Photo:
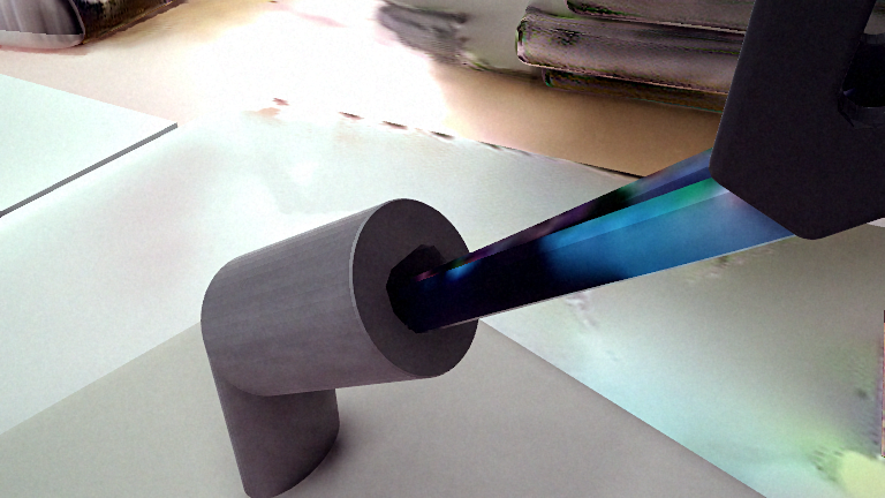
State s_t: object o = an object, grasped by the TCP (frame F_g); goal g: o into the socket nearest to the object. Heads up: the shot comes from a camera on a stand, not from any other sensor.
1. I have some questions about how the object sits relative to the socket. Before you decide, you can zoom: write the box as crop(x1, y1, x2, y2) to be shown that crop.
crop(360, 48, 810, 498)
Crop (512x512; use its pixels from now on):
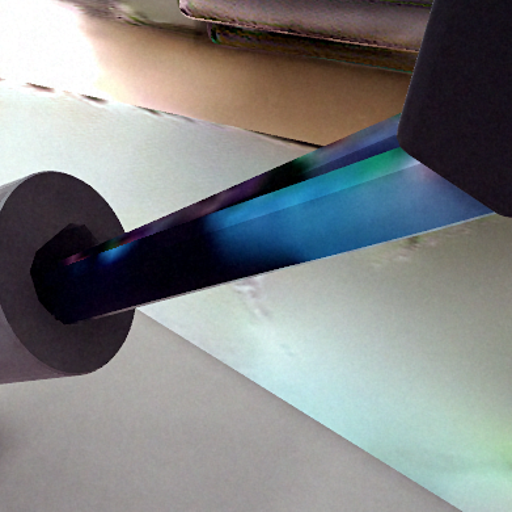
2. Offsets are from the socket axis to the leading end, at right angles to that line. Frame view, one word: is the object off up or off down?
down
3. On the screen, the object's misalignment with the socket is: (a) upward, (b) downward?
(b) downward
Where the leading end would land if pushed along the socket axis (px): (60, 294)
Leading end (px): (67, 293)
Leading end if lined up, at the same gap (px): (77, 268)
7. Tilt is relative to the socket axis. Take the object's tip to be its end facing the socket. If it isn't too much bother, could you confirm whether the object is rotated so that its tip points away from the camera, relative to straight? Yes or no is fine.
Yes
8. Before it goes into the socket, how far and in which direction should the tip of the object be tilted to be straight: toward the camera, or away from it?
2° toward the camera
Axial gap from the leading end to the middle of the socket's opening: 1.8 mm
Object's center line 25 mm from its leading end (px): (169, 256)
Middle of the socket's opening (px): (70, 270)
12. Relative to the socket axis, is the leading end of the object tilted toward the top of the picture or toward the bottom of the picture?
Down
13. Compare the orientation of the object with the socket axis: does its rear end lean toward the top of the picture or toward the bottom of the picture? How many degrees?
5° up
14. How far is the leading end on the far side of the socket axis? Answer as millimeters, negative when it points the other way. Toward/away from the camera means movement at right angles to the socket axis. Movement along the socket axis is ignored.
-4.1
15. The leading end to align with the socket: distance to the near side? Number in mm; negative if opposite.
-4.1
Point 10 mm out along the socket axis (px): (110, 261)
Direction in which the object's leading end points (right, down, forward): [-0.67, 0.29, 0.68]
